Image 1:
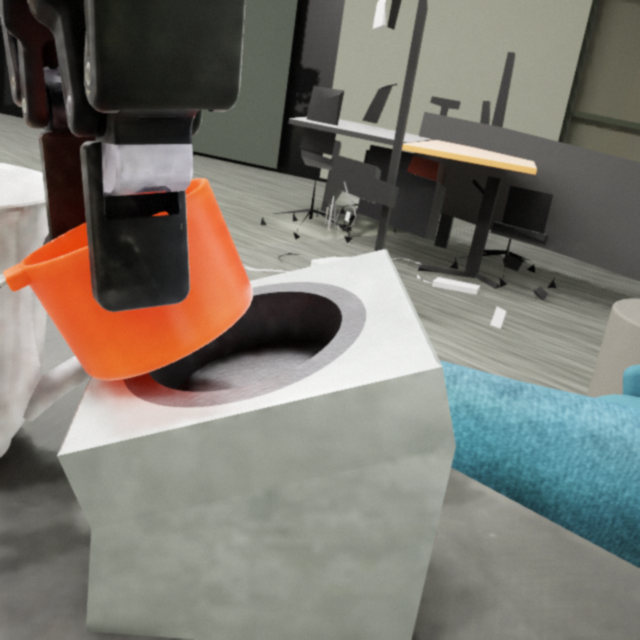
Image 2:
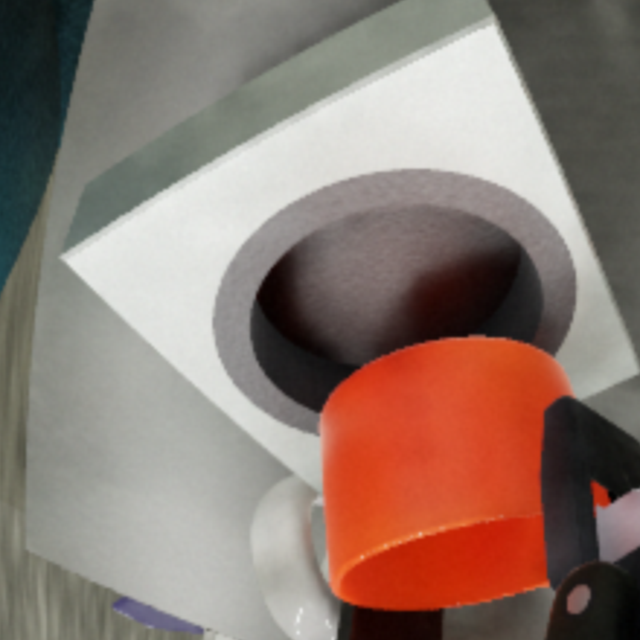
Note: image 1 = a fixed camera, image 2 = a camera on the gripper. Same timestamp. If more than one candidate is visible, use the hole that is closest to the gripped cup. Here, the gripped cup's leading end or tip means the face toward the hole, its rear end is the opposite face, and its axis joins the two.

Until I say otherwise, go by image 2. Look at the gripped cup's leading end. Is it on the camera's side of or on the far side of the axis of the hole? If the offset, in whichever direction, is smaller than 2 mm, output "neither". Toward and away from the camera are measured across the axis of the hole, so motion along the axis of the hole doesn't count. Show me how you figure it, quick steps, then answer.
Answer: Image 2: leading end at (444, 403), hole at (399, 328)
Image 1: leading end at (173, 334), hole at (244, 336)
Let g be the gap along the axis, d the offset away from image 2's camera, and s the offset to the right in image 2
s ≈ 5.3 mm
In image 2 it looks 16.6 mm out along the axis: 0.7 g + 0.71 d - 0.02 s = 16.6
In image 1 it looks -18.7 mm across the axis (right is positive): -0.9 d - 0.43 s = -18.7
Solving: g = 5.4 mm, d = 18.2 mm
Answer: far side

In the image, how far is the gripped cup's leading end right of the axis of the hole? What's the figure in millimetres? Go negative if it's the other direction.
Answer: 5.3

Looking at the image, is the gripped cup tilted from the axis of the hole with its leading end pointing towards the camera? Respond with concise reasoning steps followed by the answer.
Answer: If it were straight, the gripped cup would be seen about 51° from end-on
It's seen about 61° from end-on
Its rear end leans 61 - 51 = 10° away from the camera, so its leading end points towards the camera
Answer: yes

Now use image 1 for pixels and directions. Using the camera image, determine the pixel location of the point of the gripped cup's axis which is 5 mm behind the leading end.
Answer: (165, 318)

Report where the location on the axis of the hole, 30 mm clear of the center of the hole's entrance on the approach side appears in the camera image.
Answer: (214, 237)

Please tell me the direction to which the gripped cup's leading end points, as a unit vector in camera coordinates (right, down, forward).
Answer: [0.38, 0.86, 0.34]

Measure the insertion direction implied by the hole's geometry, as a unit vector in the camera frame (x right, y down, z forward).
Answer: [0.22, 0.88, 0.43]

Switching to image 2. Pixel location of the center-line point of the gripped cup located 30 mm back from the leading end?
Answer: (473, 542)

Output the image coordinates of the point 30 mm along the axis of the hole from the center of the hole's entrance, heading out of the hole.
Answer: (425, 455)

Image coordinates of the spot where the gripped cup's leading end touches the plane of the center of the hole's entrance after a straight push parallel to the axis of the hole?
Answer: (439, 383)

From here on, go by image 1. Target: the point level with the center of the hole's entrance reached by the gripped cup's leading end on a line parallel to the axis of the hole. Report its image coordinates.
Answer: (179, 350)
